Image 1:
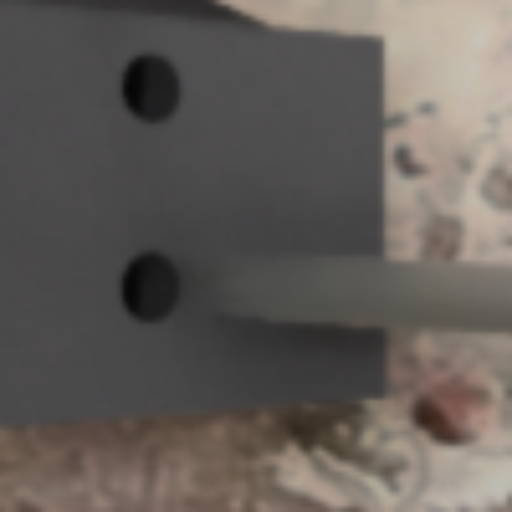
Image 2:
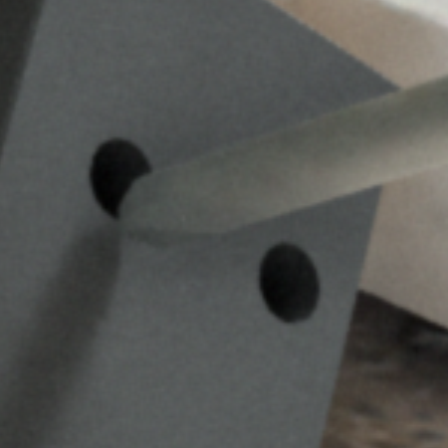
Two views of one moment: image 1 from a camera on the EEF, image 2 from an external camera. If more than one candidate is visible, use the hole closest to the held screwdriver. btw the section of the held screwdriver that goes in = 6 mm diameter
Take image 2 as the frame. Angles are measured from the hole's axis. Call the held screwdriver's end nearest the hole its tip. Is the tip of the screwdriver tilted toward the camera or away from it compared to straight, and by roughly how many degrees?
Away from the camera, 3.8°

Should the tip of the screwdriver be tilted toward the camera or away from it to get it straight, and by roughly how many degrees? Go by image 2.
Toward the camera, 3.8°

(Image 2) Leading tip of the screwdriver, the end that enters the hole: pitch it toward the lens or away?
Toward the lens

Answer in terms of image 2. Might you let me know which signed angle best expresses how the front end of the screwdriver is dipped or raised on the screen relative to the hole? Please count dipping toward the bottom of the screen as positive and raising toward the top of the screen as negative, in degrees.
+2.4°

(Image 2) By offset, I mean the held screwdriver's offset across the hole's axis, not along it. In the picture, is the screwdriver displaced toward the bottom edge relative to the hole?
Yes

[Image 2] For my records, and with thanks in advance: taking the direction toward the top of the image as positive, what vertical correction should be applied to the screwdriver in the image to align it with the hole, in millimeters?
+3.2 mm

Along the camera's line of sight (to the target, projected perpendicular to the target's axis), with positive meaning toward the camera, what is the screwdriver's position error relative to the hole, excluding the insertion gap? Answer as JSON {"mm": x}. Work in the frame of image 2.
{"mm": 2.2}

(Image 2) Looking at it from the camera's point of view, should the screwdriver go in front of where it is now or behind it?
behind

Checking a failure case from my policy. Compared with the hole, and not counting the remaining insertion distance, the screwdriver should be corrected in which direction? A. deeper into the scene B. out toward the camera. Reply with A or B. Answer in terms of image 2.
A
